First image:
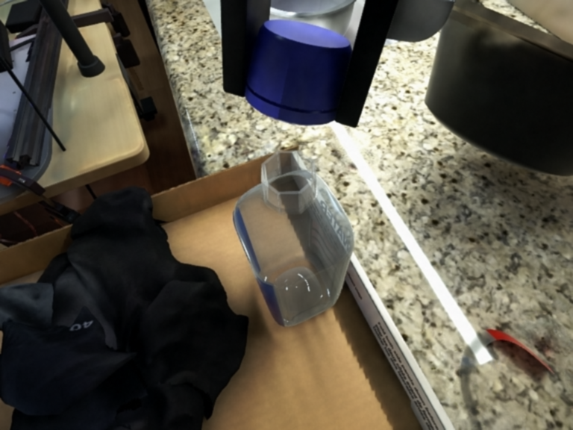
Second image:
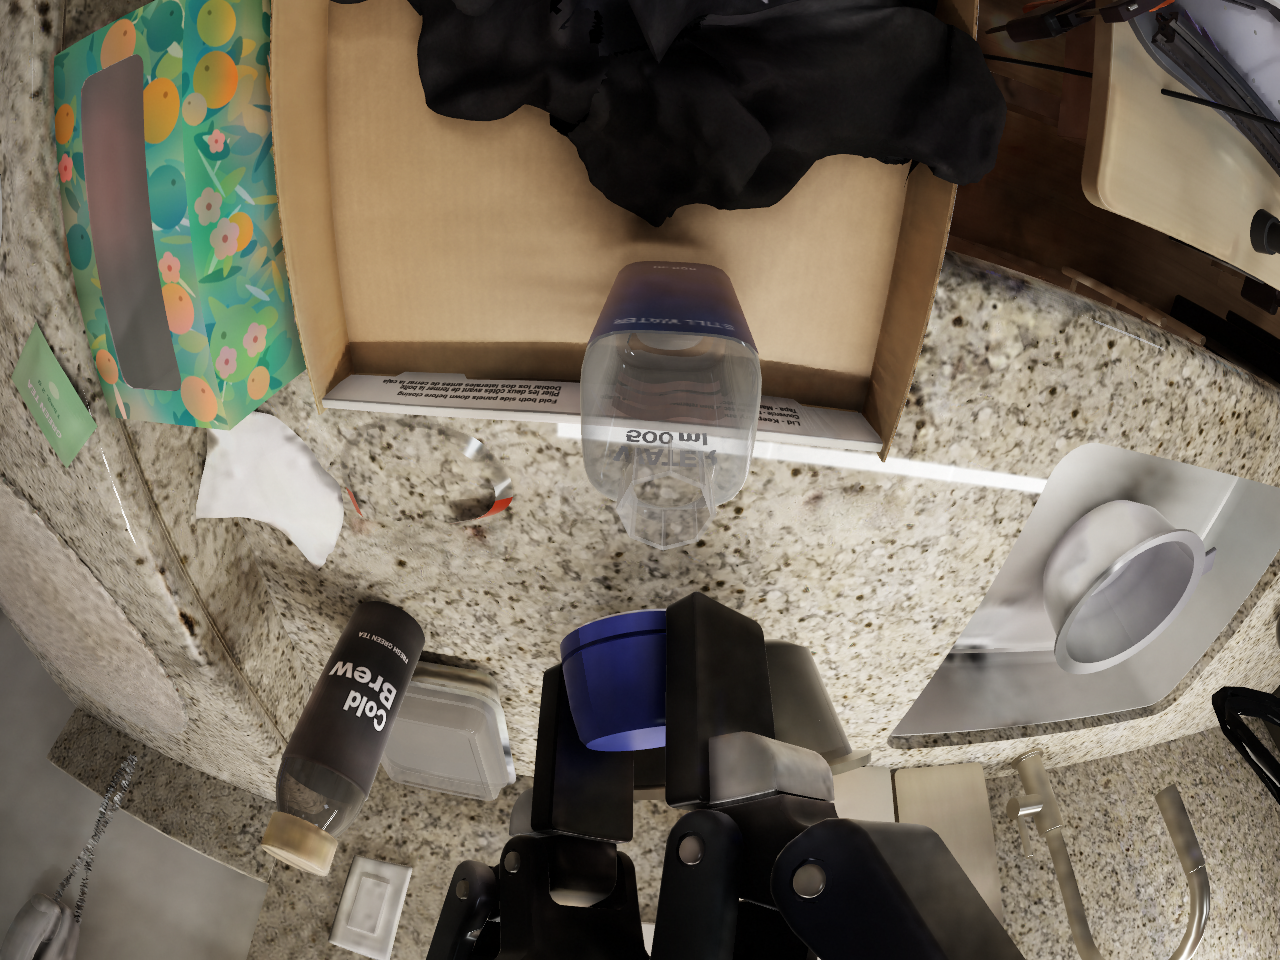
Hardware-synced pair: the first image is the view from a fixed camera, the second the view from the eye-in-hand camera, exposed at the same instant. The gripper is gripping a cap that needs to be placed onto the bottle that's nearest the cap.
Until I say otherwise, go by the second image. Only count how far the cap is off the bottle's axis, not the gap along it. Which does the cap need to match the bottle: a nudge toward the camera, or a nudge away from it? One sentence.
It needs a nudge toward the camera.
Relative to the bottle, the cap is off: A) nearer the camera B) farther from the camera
B
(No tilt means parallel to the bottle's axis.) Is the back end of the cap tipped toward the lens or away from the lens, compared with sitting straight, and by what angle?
Away from the lens, 20°
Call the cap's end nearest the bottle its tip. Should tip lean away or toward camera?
away
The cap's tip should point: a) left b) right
b
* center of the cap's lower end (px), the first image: (292, 104)
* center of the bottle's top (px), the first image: (288, 171)
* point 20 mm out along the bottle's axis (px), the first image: (286, 139)
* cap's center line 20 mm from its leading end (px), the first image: (306, 38)
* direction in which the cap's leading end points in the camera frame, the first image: [-0.19, 0.74, 0.65]
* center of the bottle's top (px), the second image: (666, 512)
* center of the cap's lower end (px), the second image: (635, 637)
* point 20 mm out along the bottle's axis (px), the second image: (665, 565)
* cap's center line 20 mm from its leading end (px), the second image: (649, 731)
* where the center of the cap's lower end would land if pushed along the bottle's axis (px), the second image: (644, 514)
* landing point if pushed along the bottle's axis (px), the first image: (295, 179)
